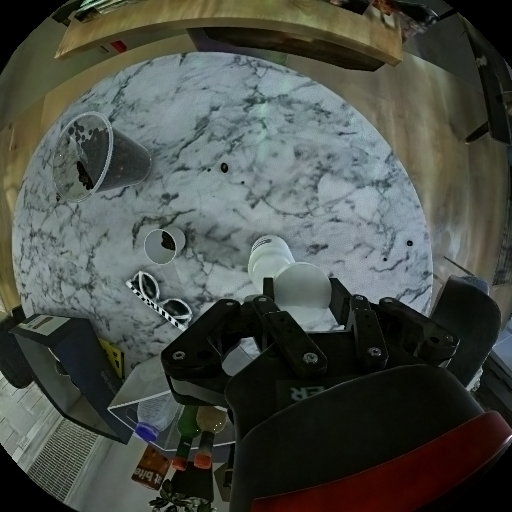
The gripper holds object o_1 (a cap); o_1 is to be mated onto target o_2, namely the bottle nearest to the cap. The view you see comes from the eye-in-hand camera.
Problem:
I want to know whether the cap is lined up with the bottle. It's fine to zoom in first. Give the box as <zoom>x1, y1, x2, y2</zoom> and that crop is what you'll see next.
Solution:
<zoom>220, 200, 360, 340</zoom>
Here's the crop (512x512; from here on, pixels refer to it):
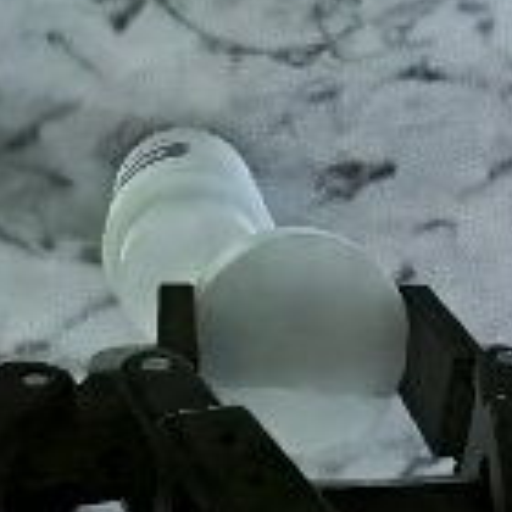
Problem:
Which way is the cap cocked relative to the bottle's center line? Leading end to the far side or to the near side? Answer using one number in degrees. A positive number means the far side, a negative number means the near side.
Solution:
10
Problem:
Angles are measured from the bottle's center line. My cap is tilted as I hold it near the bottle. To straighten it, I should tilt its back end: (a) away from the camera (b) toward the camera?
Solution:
a
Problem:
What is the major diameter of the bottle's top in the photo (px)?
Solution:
152
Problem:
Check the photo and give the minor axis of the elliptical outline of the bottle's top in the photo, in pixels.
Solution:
139
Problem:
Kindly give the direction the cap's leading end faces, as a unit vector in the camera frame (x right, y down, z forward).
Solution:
[0.03, -0.09, 1.00]
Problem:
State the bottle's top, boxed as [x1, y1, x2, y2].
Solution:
[118, 210, 269, 350]
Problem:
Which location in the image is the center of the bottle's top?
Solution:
[194, 282]
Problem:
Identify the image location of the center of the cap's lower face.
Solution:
[290, 332]
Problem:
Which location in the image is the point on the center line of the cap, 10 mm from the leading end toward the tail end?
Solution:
[298, 344]
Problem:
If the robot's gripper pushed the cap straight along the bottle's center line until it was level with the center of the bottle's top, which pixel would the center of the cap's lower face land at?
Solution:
[265, 265]
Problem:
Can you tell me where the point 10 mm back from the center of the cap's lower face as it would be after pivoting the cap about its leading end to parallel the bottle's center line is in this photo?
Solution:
[297, 352]
